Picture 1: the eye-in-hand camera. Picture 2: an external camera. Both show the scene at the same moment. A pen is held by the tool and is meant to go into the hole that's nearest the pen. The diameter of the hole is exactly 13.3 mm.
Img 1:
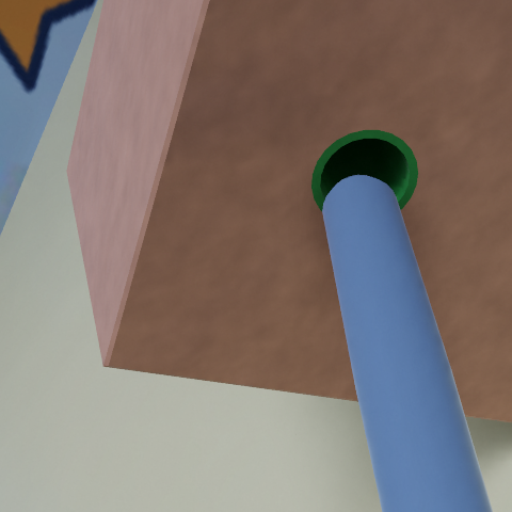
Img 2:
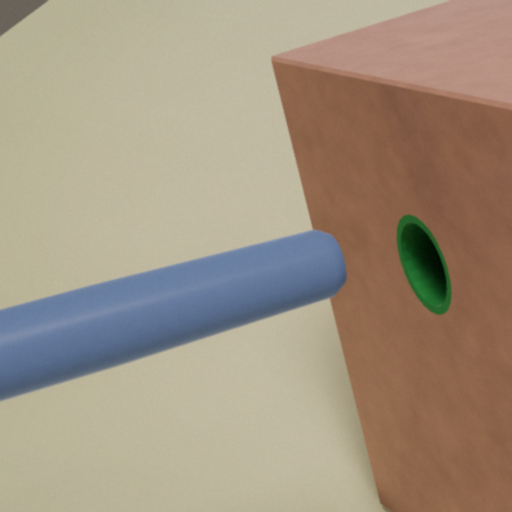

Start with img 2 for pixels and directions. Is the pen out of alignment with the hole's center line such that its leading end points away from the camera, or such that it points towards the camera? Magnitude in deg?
Towards, 3°

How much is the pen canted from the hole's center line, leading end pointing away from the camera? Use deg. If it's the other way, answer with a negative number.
-3

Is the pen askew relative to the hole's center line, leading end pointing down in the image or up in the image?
Down

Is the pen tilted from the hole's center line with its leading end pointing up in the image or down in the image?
Down

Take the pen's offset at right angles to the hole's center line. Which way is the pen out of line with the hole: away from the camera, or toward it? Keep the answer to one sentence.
It is out of line toward the camera.

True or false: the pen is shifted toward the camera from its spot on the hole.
True

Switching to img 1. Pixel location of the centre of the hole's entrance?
(365, 180)

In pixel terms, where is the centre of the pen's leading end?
(357, 199)

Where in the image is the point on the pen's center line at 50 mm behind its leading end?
(430, 487)

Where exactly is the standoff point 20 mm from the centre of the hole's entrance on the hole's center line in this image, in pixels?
(400, 265)

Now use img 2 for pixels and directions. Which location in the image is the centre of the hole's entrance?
(423, 264)

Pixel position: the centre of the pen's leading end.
(335, 259)

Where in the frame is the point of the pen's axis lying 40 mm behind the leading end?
(61, 337)

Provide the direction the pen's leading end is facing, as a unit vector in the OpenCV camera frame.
[0.89, -0.27, 0.36]

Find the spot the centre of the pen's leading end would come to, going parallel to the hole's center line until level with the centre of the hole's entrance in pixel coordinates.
(431, 224)

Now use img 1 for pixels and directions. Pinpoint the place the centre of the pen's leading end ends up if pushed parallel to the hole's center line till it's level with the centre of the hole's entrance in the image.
(330, 131)

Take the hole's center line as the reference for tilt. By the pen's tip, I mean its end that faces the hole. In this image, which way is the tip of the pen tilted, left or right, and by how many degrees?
Right, 5 degrees

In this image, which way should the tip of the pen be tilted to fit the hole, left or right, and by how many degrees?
Left, 5 degrees
